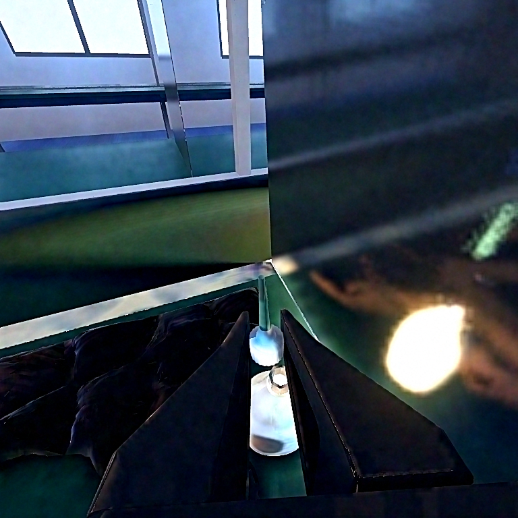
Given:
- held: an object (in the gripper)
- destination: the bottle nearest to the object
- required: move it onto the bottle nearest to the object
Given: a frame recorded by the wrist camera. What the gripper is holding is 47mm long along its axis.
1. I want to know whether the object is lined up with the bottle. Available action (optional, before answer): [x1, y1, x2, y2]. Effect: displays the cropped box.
[230, 280, 370, 420]
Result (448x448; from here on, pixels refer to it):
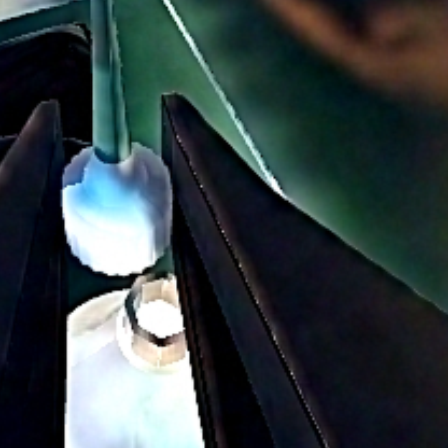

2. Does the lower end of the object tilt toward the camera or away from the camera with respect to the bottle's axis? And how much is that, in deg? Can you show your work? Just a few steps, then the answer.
Lower end at [118, 224]
30 mm back along its center line: [108, 90]
If it were straight, that would be at [124, 94]
The difference has a component of 2.9 px away from the camera
At about 6.45 px/mm, that's 2.9 / 6.45 = 0.4 mm
Its rear end leans asin(0.4 / 30) = 1° that way, so its lower end points toward the camera
Final answer: toward, 1°

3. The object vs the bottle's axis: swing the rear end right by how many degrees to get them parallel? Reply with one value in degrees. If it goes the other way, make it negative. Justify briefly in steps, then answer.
Lower end at [118, 224]
30 mm back along its center line: [108, 90]
If it were straight, that would be at [124, 94]
The difference has a component of 17.1 px left
At about 8.1 px/mm, that's 17.1 / 8.1 = 2.1 mm
Its rear end leans asin(2.1 / 30) = 4° that way, so its lower end points right
Final answer: +4

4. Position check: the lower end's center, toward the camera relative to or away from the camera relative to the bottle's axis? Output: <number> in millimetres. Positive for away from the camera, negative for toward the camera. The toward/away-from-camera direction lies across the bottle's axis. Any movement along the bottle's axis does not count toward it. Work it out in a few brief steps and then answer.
Lower end at [118, 224], bottle at [162, 307]
Gap along the axis ≈ 20.5 mm
Pushed straight on, it lands at [115, 290]
Its miss has a component of 10.7 px away from the camera
Scale that way ≈ 6.11 px/mm
Offset = 10.7 / 6.11 = 1.8 mm
Final answer: +1.8
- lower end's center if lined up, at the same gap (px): [170, 242]
